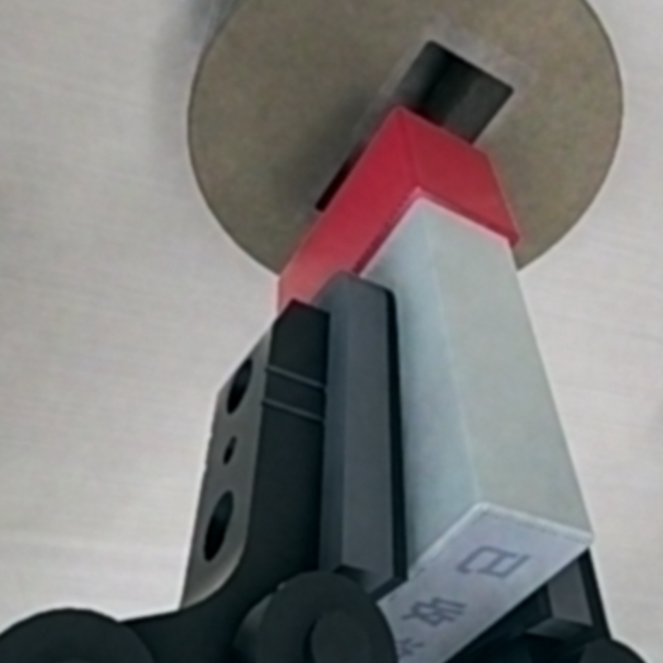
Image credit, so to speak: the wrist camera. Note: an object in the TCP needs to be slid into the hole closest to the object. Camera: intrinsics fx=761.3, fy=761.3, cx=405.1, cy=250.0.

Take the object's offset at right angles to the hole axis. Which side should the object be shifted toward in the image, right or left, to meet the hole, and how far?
Right, 7.0 mm
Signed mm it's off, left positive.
7.0 mm
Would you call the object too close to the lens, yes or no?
No
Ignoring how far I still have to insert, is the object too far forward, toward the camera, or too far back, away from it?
It's too far back.
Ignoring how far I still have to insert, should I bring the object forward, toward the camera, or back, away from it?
I should bring it forward.
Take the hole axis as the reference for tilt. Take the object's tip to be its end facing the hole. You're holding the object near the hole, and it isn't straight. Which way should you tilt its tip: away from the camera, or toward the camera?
toward
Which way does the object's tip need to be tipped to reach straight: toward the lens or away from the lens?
Toward the lens, by 2.2°.
